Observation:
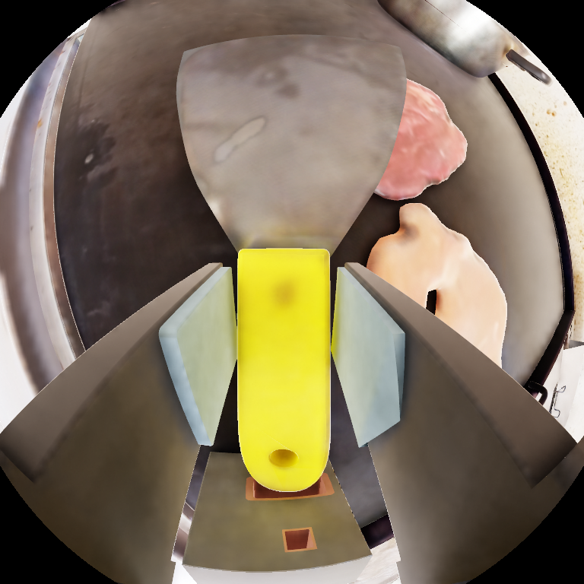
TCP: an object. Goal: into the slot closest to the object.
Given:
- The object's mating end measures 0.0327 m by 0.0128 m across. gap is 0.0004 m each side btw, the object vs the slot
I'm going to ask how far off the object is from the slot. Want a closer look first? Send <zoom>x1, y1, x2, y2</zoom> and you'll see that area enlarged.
<zoom>140, 230, 490, 580</zoom>
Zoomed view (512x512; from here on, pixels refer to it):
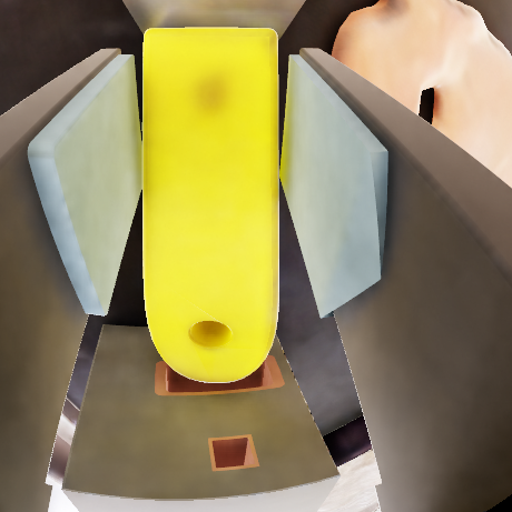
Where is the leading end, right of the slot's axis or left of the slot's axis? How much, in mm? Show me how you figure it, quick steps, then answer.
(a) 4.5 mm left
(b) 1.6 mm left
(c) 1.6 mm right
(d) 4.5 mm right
Leading end at (213, 369), slot at (218, 376)
Gap along the axis ≈ 4.4 mm
Pushed straight in, it lands at (213, 378)
Its miss has a component of 5.2 px left
Scale that way ≈ 3.17 px/mm
Offset = 5.2 / 3.17 = 1.6 mm
Answer: b
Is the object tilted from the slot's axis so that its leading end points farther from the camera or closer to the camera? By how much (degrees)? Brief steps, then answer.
Leading end at (213, 369)
50 mm back along its center line: (212, 246)
If it were straight, that would be at (215, 235)
The difference has a component of 10.3 px closer to the camera
At about 1.74 px/mm, that's 10.3 / 1.74 = 5.9 mm
Its back end leans asin(5.9 / 50) = 7° that way, so its leading end points farther from the camera
Answer: farther, 7 degrees
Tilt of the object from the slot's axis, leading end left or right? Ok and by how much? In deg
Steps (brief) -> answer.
Leading end at (213, 369)
50 mm back along its center line: (212, 246)
If it were straight, that would be at (215, 235)
The difference has a component of 3.0 px left
At about 4.13 px/mm, that's 3.0 / 4.13 = 0.7 mm
Its back end leans asin(0.7 / 50) = 1° that way, so its leading end points right
Answer: right, 1 degree
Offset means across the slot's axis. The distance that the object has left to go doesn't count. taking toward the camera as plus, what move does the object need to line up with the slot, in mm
-0.9 mm
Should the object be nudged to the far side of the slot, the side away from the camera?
Yes
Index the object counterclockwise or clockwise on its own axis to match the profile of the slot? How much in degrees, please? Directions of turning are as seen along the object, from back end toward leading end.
counterclockwise, 10 degrees
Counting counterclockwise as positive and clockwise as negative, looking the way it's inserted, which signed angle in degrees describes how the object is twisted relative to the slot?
-10°
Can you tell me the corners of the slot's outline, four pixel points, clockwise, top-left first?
(165, 363), (265, 358), (274, 384), (165, 392)
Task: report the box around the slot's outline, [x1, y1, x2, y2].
[165, 358, 274, 392]
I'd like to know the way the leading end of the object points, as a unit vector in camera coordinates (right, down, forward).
[-0.01, 0.99, 0.13]
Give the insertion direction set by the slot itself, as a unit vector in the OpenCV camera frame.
[-0.02, 1.00, 0.01]
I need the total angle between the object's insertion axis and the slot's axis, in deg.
7 degrees
